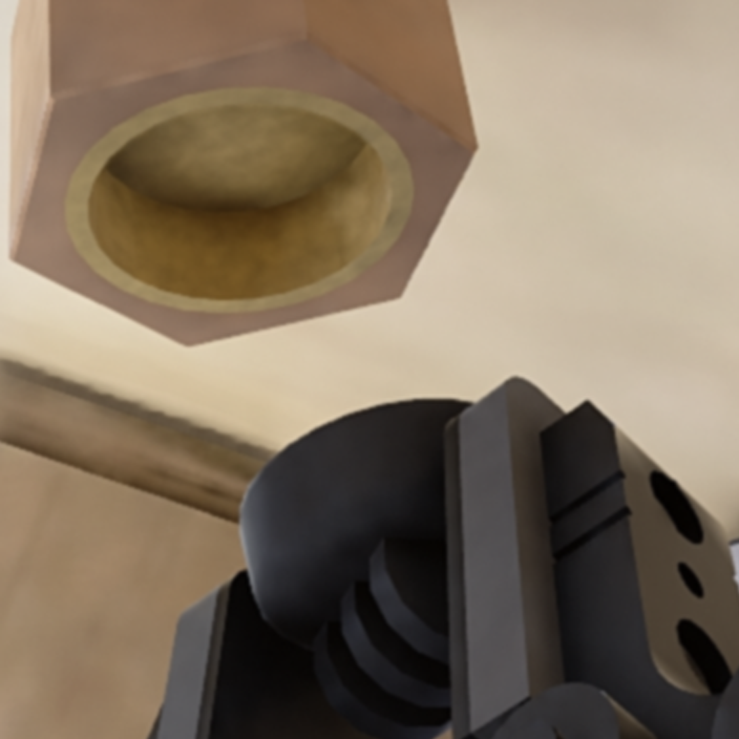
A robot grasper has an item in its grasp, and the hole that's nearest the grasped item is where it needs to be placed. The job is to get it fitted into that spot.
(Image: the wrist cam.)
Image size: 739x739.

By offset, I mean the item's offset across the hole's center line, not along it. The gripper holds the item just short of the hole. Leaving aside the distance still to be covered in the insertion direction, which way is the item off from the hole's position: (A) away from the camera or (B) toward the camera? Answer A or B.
B

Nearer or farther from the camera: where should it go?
farther

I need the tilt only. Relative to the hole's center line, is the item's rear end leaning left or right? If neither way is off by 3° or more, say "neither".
Right

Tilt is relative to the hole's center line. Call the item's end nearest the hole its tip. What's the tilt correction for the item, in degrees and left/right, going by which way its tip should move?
6.8° right

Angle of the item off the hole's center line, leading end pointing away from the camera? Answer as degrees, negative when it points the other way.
2.2

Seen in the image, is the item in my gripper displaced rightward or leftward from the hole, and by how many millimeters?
Rightward, 11 mm
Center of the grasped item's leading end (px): [386, 488]
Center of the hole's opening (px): [241, 208]
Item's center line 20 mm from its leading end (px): [445, 689]
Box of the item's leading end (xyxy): [237, 393, 532, 572]
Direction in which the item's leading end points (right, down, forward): [-0.24, -0.73, 0.64]
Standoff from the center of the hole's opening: 36 mm
